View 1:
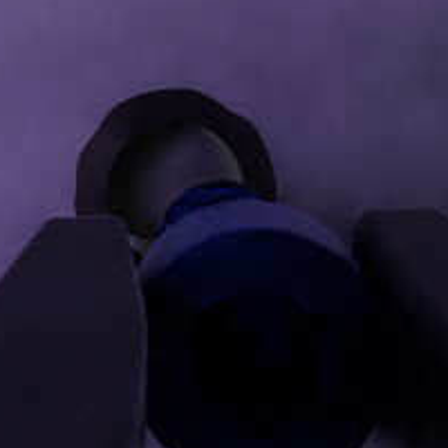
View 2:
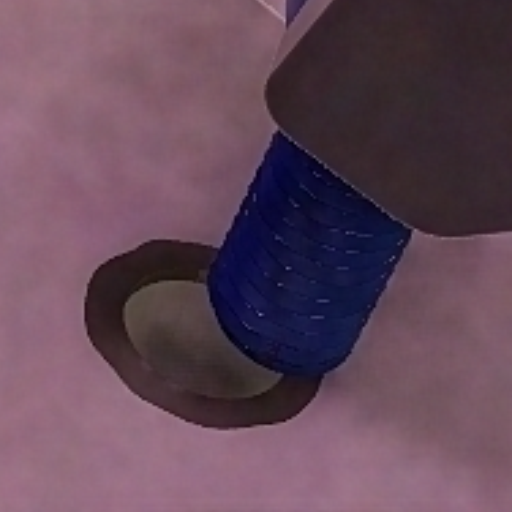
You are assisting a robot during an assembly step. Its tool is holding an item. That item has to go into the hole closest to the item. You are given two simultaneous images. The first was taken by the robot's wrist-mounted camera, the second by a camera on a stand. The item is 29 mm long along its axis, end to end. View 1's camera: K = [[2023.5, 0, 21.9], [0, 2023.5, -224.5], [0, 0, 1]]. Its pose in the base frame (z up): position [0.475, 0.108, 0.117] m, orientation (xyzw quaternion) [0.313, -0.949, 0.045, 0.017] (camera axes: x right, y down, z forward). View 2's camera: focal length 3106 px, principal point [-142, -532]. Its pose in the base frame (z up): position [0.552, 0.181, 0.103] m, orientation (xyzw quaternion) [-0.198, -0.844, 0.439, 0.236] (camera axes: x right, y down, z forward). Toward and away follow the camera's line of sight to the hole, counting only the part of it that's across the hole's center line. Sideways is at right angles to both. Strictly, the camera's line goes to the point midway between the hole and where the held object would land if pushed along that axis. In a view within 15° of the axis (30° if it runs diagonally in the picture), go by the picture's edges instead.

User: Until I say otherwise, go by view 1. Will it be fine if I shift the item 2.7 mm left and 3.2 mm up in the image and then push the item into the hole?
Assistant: No. Tilt the item's back end 6 degrees right and 2 degrees up in the image, pivoting on its leading end. Then make that move, and slide it straight in.
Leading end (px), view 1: [221, 245]
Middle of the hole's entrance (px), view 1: [176, 192]
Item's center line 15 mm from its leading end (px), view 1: [236, 299]
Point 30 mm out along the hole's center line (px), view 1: [260, 274]
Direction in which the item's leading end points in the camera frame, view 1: [0.05, 0.03, 1.00]
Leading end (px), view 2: [279, 312]
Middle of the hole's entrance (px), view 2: [206, 332]
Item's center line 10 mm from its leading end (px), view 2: [340, 191]
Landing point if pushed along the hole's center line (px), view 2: [275, 322]
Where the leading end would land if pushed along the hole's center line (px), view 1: [219, 243]
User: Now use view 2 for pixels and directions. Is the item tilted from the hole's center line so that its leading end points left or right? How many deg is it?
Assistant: 3 degrees left
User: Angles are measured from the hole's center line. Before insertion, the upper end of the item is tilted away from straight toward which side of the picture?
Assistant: Right
